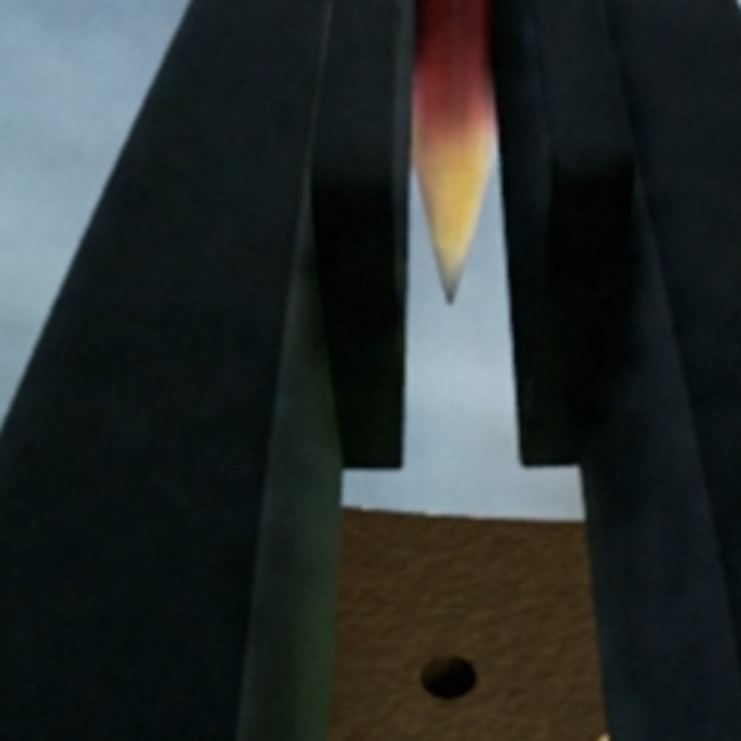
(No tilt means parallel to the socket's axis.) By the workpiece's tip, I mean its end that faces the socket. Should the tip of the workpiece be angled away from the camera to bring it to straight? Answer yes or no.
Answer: yes
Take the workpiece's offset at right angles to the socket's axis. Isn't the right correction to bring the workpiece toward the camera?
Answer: Yes
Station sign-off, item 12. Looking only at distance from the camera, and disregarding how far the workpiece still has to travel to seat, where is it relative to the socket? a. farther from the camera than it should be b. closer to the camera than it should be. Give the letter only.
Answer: a
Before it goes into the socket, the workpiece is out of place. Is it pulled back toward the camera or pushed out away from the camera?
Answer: Pushed out
